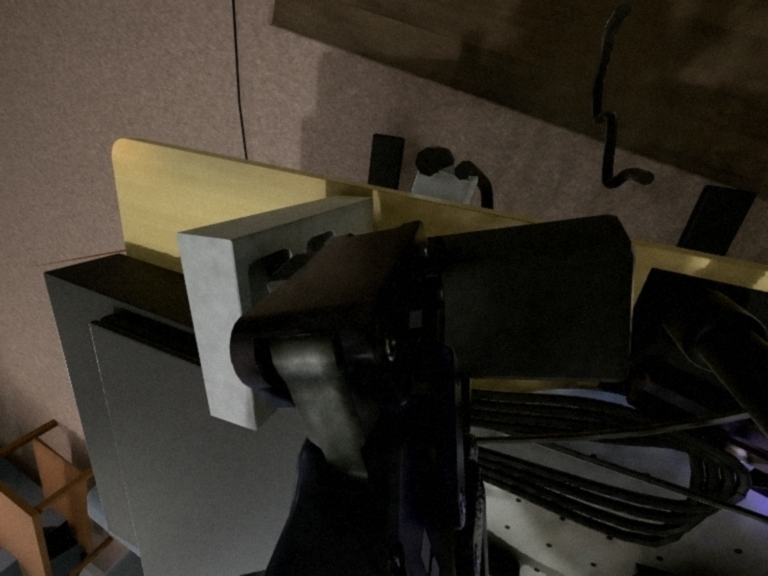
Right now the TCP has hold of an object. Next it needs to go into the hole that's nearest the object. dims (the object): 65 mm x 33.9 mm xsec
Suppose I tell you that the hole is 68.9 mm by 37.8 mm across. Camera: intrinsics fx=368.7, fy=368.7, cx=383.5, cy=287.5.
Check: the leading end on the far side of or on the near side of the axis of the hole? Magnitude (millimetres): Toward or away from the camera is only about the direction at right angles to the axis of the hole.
5 mm to the far side
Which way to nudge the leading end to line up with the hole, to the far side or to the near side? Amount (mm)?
5 mm to the near side
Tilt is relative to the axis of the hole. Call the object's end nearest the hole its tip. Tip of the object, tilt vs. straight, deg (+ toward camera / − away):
-5°
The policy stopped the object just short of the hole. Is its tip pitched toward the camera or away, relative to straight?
Its tip is pitched away from the camera.
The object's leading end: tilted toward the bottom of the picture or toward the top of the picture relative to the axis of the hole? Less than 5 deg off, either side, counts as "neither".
Down
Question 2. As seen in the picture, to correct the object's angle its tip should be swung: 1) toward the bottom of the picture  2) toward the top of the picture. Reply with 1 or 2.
2
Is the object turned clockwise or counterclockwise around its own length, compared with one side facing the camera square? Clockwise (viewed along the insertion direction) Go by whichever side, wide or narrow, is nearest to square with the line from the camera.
Counterclockwise
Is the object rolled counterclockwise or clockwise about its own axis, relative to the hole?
Counterclockwise
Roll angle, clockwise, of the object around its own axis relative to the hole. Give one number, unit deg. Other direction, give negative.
-12
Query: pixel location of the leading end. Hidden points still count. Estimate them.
(299, 314)
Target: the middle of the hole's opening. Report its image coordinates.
(276, 311)
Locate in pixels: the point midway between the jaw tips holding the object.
(434, 308)
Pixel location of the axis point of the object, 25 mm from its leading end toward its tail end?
(336, 312)
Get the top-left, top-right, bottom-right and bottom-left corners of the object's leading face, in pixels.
(261, 282), (292, 254), (328, 340), (305, 373)
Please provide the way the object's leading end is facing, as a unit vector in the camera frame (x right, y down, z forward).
[-0.92, 0.07, 0.40]
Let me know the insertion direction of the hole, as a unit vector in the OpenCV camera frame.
[-0.93, -0.15, 0.34]
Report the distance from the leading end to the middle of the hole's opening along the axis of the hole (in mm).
12
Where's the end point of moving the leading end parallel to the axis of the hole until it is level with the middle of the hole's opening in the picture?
(281, 311)
